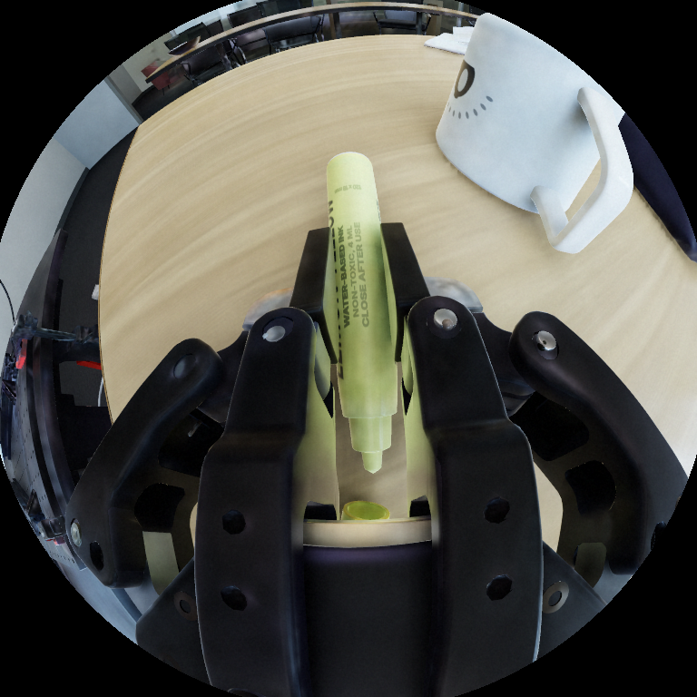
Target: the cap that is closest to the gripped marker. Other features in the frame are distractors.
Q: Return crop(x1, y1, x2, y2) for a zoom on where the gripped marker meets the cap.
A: crop(270, 380, 450, 560)
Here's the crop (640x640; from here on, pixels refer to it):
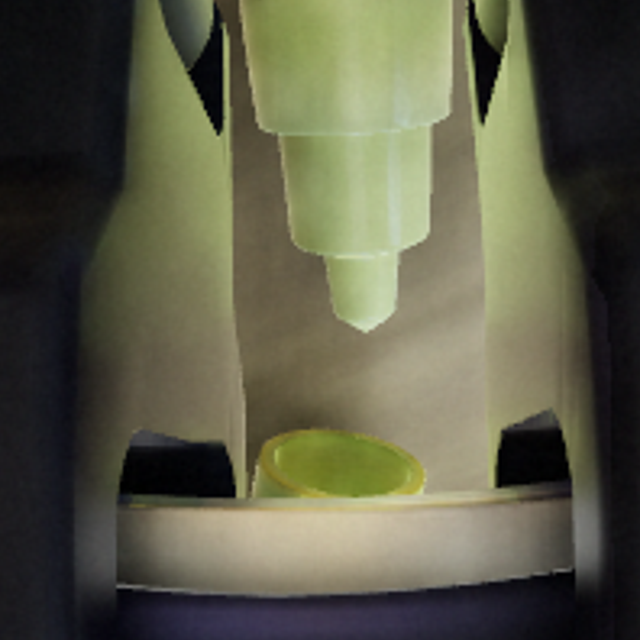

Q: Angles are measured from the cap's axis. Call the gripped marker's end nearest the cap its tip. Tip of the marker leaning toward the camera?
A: No

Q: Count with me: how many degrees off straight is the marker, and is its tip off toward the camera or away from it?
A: 4 degrees, away from the camera.

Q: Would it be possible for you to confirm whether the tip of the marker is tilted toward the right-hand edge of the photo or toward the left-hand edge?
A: It is tilted toward the right-hand edge.

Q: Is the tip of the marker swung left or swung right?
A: It's swung right.

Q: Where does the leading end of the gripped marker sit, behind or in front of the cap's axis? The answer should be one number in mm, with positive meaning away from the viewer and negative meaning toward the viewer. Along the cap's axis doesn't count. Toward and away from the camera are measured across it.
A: -3.3

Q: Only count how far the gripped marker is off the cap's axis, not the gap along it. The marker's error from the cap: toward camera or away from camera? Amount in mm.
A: Toward camera, 3.3 mm.

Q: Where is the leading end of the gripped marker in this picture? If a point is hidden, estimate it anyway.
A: (365, 332)

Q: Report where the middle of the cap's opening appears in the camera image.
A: (343, 463)

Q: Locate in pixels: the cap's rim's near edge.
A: (336, 494)

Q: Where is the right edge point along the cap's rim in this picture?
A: (411, 473)

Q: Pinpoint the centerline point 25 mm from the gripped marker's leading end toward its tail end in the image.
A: (349, 49)

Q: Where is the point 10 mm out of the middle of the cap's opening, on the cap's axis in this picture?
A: (360, 371)

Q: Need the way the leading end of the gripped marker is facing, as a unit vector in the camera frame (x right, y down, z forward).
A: [0.07, 0.99, -0.11]

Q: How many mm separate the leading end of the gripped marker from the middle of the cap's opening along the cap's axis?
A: 15.0 mm

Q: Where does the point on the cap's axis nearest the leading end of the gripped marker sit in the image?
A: (369, 321)

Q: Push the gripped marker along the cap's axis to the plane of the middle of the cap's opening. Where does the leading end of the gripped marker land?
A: (338, 478)

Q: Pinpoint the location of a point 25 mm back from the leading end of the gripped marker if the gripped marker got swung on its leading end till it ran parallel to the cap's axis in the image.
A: (410, 50)
